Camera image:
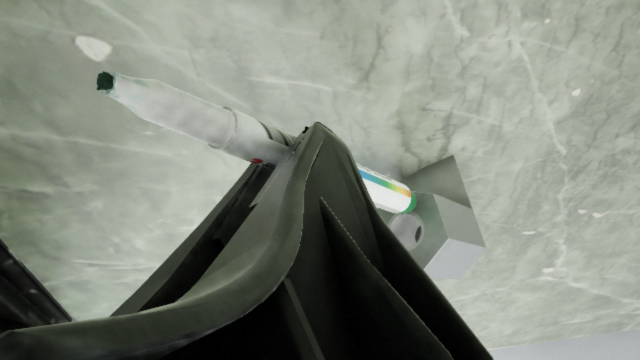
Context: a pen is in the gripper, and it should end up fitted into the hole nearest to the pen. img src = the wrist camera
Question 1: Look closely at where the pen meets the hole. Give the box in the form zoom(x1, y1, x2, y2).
zoom(320, 130, 450, 260)
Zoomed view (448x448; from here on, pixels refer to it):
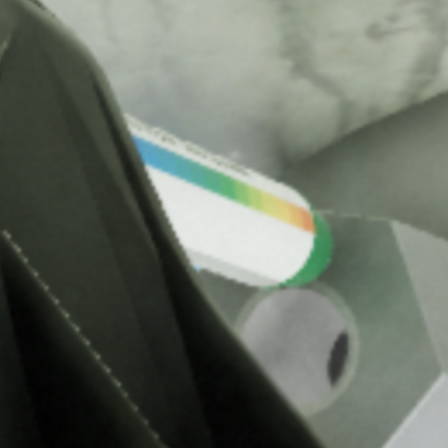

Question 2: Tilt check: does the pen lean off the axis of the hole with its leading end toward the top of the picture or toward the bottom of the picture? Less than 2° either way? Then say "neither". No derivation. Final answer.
neither

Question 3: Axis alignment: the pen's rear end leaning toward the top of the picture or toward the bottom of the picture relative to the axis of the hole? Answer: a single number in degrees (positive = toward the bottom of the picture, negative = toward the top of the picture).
-1

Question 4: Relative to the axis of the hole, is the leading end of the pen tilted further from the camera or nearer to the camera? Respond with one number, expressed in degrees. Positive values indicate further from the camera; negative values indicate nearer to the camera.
1

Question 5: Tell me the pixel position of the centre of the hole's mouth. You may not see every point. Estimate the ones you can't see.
(293, 346)

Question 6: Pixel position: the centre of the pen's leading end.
(296, 246)

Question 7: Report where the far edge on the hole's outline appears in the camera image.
(242, 331)

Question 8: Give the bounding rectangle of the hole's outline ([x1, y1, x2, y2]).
[240, 288, 348, 406]

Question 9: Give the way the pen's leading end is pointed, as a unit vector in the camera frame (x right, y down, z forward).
[0.54, 0.20, 0.82]

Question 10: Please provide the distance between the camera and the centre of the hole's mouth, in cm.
20.9 cm

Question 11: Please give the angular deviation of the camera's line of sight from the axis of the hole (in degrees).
26°

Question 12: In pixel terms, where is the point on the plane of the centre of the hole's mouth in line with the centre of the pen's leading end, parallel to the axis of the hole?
(305, 250)

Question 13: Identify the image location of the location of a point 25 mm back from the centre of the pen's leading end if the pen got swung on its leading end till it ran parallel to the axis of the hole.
(183, 208)
